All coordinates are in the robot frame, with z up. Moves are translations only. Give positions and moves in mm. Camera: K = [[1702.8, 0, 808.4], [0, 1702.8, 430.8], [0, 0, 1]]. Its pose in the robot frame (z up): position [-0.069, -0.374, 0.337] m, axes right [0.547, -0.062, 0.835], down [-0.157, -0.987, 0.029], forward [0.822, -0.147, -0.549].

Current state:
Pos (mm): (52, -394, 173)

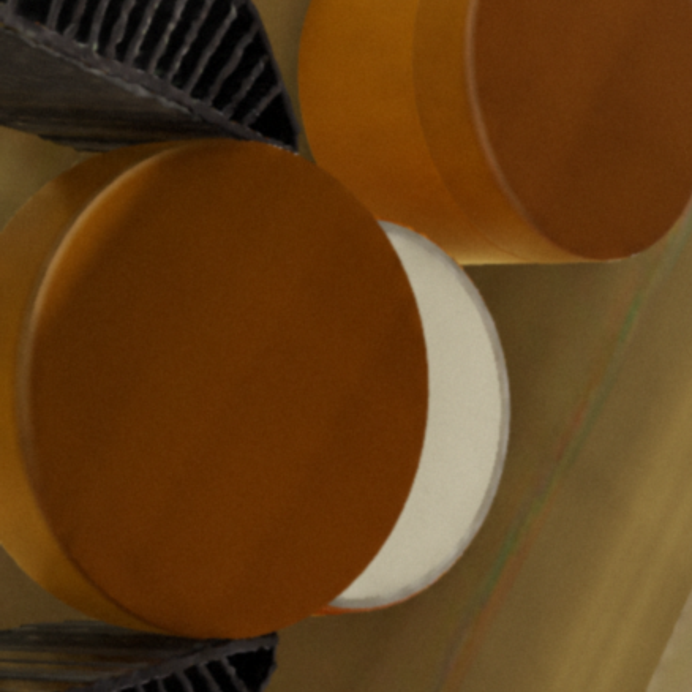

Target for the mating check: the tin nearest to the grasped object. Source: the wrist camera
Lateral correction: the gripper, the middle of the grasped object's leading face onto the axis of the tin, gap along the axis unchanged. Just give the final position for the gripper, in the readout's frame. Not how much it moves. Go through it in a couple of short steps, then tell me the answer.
Now at (52, -394, 173)
Move by (33, -8, 0)
x: 52 + 33 = 85
y: -394 - 8 = -402
z: 173 + 0 = 173
Answer: (85, -402, 173)
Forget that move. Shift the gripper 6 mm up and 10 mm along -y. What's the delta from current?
(0, -10, 6)
